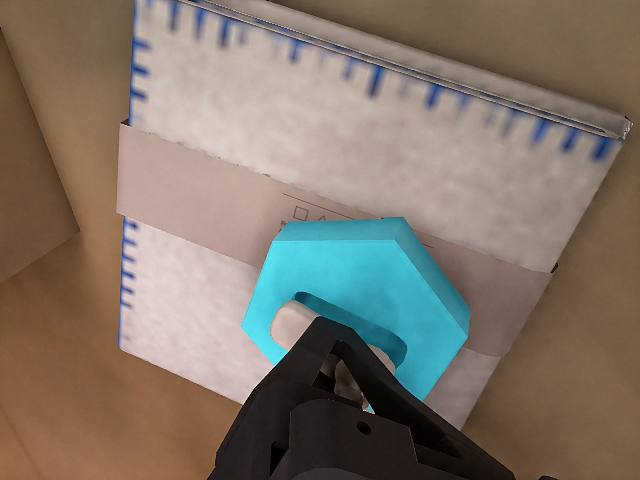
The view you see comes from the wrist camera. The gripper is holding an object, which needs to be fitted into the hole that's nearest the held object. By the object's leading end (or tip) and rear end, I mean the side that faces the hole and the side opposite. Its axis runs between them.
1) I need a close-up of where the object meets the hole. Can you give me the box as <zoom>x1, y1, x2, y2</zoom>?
<zoom>240, 200, 510, 470</zoom>
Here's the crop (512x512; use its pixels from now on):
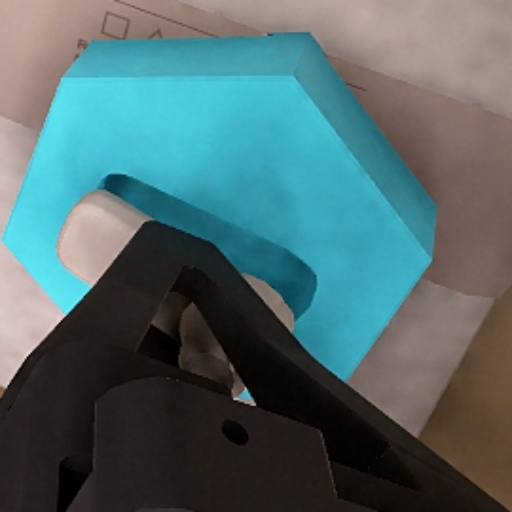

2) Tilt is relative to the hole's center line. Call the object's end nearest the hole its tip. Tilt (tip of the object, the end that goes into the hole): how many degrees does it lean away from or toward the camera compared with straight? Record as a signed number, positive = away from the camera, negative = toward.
3.0°

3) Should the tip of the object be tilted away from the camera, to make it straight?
No

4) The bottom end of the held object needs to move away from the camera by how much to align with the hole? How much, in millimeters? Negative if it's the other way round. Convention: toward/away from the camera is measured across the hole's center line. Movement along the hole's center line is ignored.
0

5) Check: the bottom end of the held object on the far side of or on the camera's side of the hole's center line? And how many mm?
0 mm

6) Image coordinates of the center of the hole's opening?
[200, 251]

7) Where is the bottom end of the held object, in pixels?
[181, 273]

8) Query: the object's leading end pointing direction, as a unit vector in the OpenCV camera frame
[0.39, -0.35, 0.85]

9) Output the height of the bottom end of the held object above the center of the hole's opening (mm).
9

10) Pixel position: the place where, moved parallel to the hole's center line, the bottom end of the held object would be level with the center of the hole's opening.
[193, 246]
